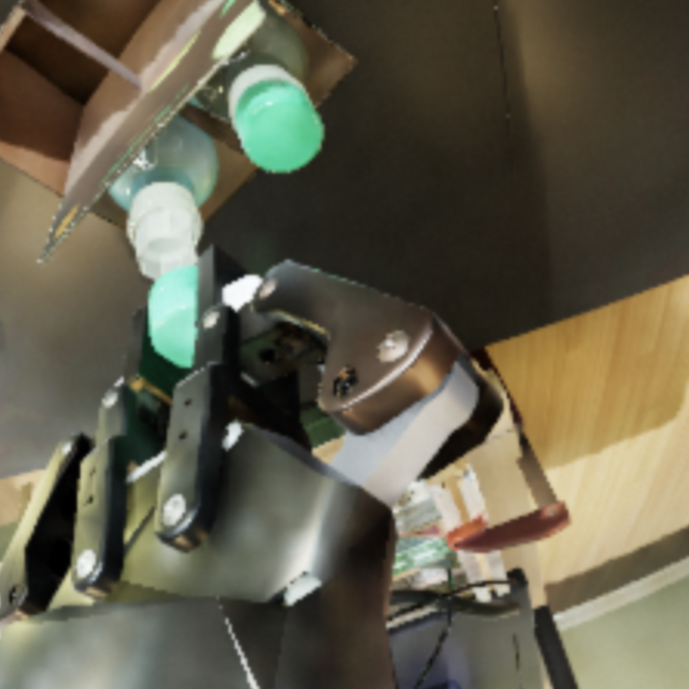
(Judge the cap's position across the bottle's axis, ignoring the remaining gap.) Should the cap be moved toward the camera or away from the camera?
toward the camera
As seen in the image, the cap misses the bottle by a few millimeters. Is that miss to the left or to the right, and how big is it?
To the right, 6 mm
